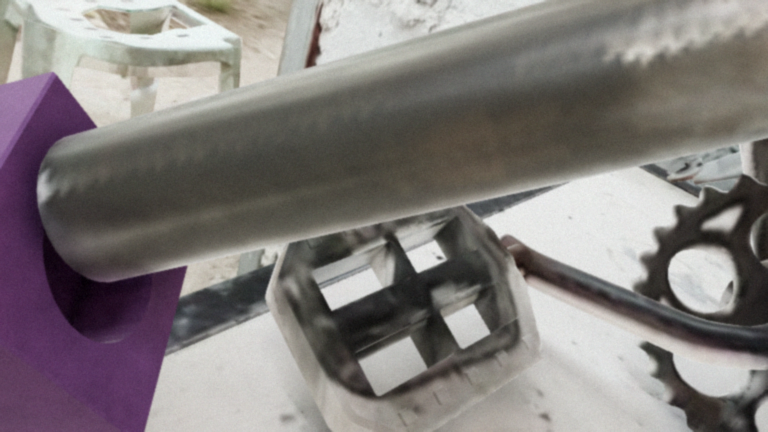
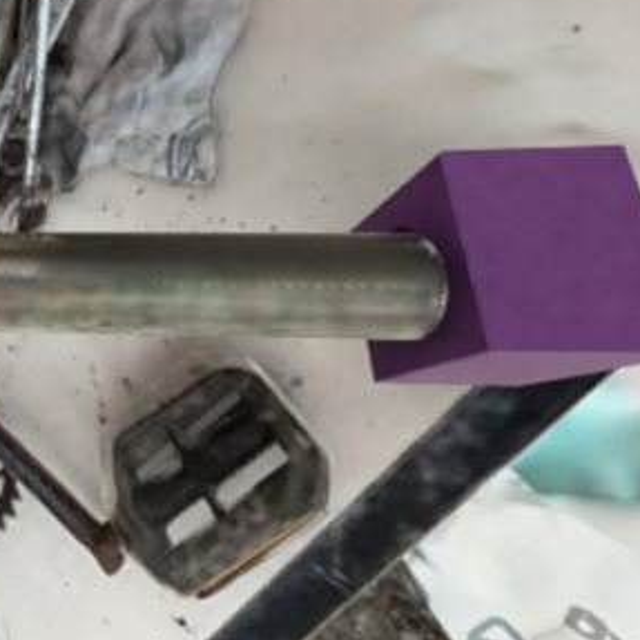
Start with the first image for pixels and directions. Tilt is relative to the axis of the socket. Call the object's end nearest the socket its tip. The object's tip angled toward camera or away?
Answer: away
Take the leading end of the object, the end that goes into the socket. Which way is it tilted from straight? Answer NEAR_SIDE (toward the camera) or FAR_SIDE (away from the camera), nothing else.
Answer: FAR_SIDE
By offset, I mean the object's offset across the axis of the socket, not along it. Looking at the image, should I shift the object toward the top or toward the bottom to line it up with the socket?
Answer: Shift it toward the bottom of the image.
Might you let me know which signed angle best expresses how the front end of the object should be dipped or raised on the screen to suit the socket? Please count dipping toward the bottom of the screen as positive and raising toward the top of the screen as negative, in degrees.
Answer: -2°
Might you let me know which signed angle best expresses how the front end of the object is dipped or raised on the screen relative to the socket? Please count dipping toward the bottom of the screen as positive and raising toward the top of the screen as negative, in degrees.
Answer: +2°
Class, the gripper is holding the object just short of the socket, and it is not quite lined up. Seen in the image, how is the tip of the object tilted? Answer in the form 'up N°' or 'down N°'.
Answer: down 2°
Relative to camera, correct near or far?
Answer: Far
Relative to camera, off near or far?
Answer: Near
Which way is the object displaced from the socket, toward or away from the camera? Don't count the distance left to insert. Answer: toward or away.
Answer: toward
